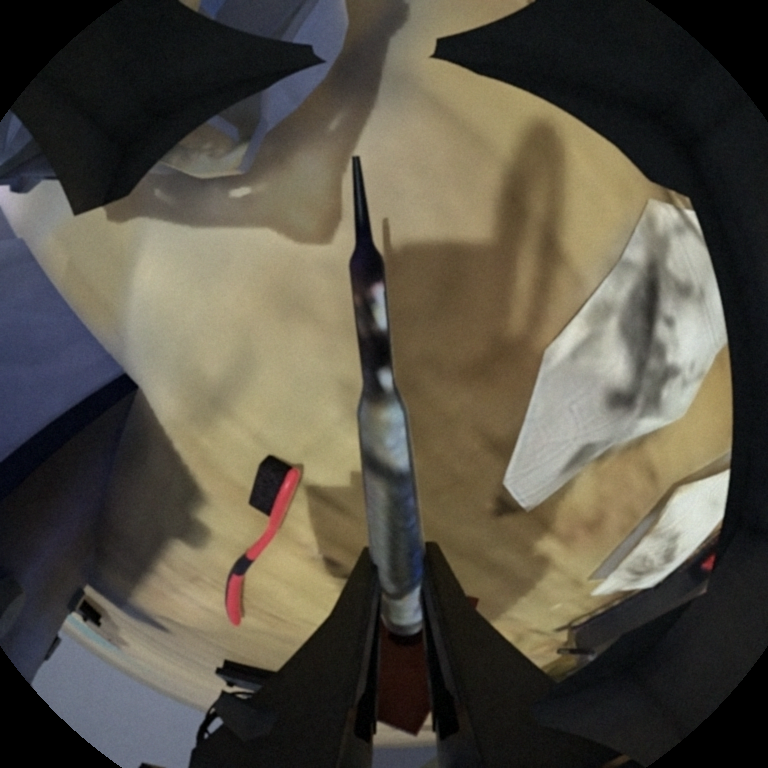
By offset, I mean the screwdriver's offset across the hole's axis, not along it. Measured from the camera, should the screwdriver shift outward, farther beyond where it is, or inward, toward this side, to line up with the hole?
Outward

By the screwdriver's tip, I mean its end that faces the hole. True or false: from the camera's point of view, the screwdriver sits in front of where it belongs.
True

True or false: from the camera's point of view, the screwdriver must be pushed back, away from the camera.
True
